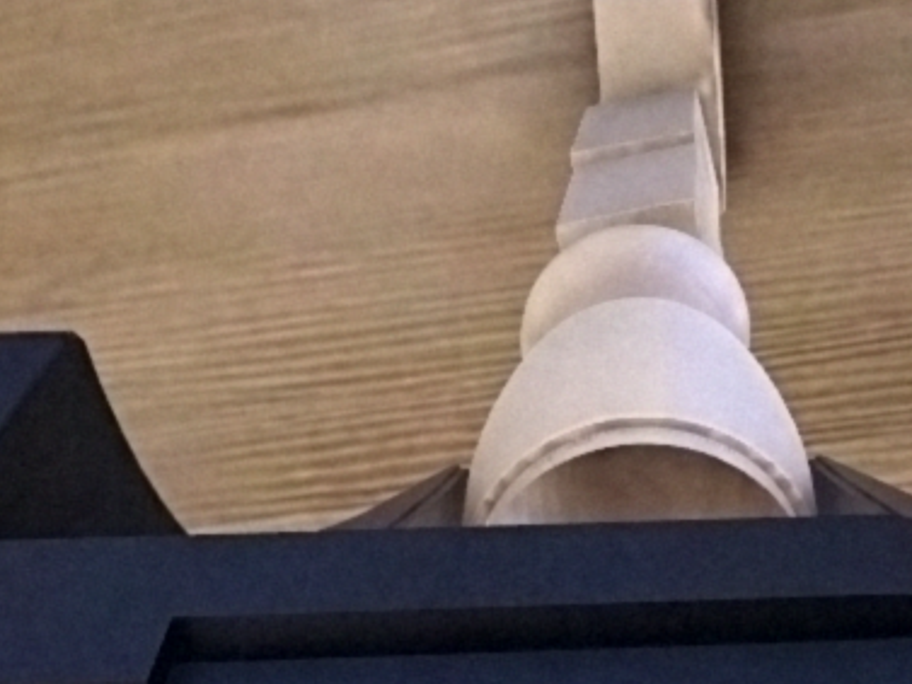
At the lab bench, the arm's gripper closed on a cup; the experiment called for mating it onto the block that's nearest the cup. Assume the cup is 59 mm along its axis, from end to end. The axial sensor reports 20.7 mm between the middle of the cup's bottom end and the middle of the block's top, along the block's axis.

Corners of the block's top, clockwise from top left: (551, 228), (694, 200), (727, 336), (586, 362)
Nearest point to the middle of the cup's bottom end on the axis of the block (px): (632, 344)
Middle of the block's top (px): (639, 282)

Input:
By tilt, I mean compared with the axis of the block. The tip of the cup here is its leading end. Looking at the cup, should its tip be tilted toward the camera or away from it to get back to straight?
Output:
toward

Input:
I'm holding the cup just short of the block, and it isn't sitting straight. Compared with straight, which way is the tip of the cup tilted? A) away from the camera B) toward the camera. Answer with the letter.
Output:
A
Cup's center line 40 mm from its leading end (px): (639, 489)

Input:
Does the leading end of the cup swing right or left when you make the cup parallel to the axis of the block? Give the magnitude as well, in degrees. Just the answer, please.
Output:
Right, 4.6°

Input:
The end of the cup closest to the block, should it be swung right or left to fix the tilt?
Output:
It should be swung right.
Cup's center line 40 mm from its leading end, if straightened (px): (616, 494)

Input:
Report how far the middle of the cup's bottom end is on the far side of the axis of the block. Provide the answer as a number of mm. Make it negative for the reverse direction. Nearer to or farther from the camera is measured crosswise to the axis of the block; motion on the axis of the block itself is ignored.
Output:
-2.7

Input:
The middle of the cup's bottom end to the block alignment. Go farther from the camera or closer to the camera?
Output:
Farther
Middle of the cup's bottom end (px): (635, 330)
